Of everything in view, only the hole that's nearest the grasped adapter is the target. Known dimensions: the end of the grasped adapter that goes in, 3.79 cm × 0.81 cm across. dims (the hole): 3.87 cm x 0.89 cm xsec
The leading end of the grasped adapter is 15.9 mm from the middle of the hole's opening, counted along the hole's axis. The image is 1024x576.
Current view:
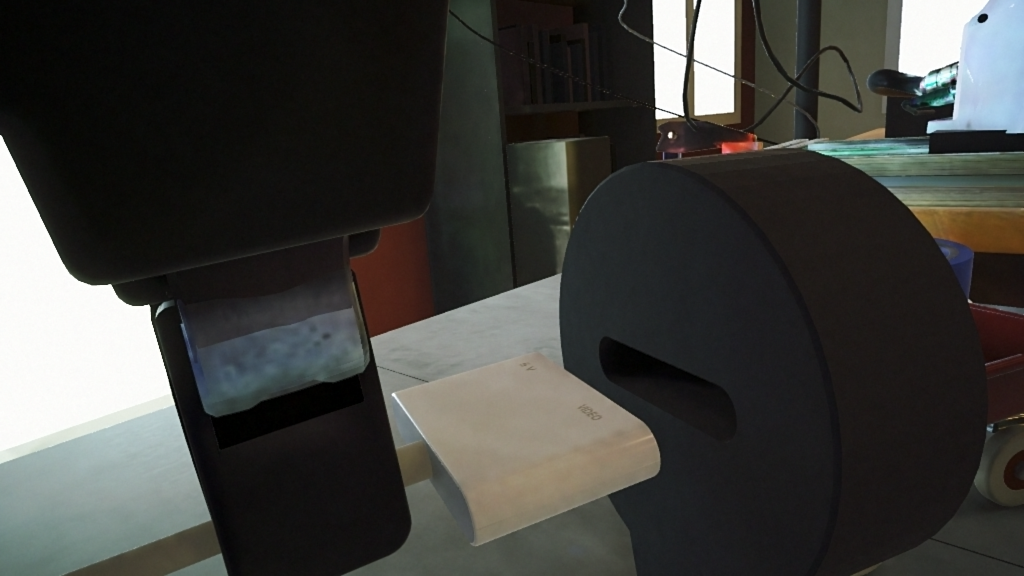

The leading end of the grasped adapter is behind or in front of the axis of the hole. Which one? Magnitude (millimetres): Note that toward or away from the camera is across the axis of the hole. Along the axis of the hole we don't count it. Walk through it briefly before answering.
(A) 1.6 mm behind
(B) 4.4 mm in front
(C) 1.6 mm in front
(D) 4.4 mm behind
Leading end at [586, 405], hole at [657, 382]
Gap along the axis ≈ 15.9 mm
Pushed straight in, it lands at [672, 383]
Its miss has a component of 14.5 px toward the viewer
Scale that way ≈ 3.27 px/mm
Offset = 14.5 / 3.27 = 4.4 mm
=> B
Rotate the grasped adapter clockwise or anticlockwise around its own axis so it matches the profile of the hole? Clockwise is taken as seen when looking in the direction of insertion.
anticlockwise
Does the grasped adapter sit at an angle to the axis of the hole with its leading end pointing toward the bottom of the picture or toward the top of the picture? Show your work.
Leading end at [586, 405]
50 mm back along its center line: [246, 518]
If it were straight, that would be at [240, 493]
The difference has a component of 25.4 px toward the bottom of the picture
At about 8.11 px/mm, that's 25.4 / 8.11 = 3.1 mm
Its tail end leans asin(3.1 / 50) = 4° that way, so its leading end points toward the top of the picture
=> up
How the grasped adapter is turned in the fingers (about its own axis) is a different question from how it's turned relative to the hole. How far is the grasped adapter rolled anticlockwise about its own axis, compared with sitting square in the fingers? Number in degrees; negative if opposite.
-4
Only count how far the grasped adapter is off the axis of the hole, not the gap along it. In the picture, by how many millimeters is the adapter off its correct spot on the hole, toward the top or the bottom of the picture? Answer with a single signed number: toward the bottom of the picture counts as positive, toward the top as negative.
+0.7 mm
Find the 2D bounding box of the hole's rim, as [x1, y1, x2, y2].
[599, 337, 736, 440]
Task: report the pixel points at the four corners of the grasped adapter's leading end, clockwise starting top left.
[531, 346], [658, 430], [662, 485], [536, 387]
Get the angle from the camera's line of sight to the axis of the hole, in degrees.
58 deg
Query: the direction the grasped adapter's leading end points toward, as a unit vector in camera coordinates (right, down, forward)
[0.90, -0.22, 0.36]
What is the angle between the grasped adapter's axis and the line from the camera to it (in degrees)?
65 deg
